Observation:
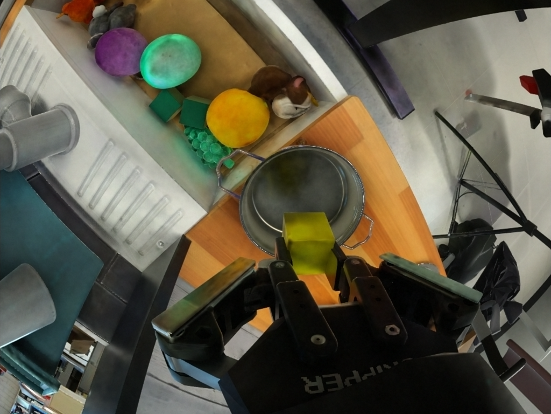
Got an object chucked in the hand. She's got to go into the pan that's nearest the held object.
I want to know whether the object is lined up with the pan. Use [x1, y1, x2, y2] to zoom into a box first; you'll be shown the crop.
[210, 100, 420, 310]
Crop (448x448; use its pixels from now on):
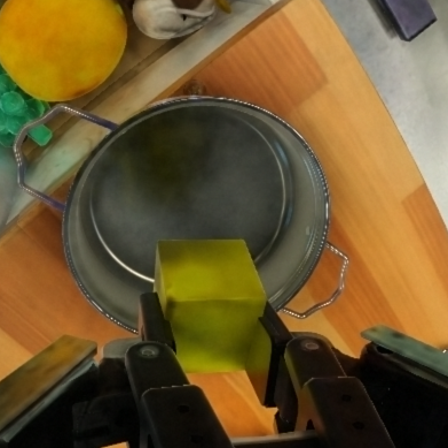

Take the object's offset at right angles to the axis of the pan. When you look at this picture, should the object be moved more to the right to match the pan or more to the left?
right

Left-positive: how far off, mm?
6.7 mm

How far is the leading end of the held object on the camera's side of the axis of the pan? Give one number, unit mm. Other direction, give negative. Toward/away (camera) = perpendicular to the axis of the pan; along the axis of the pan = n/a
-4.0

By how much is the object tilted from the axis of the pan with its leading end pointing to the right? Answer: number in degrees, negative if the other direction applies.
2

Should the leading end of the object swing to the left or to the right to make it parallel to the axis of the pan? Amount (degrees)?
left, 2°

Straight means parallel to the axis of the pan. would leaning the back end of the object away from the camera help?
no

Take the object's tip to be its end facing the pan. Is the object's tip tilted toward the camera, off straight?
Yes.

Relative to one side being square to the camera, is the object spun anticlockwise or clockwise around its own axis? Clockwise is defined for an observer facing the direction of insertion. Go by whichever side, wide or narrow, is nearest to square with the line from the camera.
clockwise

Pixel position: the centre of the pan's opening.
[202, 234]

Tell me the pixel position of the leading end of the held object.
[196, 276]

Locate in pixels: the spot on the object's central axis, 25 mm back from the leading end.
[209, 330]

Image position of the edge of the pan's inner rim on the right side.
[324, 190]

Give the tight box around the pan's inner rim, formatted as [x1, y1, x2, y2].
[68, 103, 326, 339]

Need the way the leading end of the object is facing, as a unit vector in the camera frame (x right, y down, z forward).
[-0.07, -0.55, 0.83]

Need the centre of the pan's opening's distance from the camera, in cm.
18.8 cm

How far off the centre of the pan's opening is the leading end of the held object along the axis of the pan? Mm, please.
18.6 mm

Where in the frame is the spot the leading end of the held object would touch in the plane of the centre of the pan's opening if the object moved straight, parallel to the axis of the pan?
[187, 249]
